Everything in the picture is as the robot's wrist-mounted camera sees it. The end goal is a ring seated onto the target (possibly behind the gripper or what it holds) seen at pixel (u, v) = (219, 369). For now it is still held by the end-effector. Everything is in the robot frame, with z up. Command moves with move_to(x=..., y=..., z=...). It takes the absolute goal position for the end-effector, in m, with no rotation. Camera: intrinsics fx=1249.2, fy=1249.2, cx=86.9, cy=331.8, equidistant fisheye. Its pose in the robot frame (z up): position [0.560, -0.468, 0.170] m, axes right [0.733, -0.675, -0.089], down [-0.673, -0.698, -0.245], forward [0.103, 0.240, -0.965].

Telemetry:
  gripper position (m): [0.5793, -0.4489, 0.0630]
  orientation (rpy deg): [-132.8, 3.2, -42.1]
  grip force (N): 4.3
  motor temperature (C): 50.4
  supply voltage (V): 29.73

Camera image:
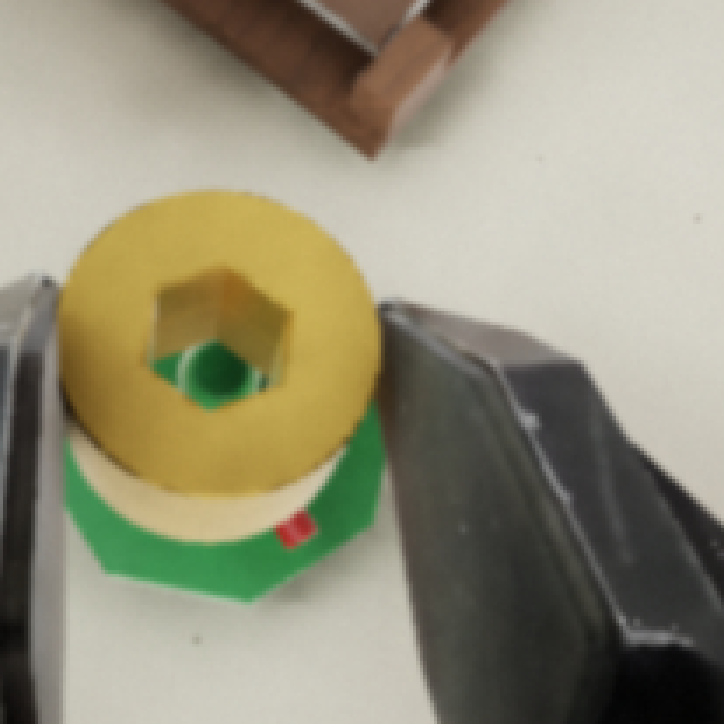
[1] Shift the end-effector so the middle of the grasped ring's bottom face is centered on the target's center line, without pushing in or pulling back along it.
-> move_to(x=0.5853, y=-0.4448, z=0.0630)
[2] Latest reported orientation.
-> [-132.8, 3.2, -42.1]
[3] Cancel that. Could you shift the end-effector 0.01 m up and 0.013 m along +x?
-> move_to(x=0.5923, y=-0.4489, z=0.0730)
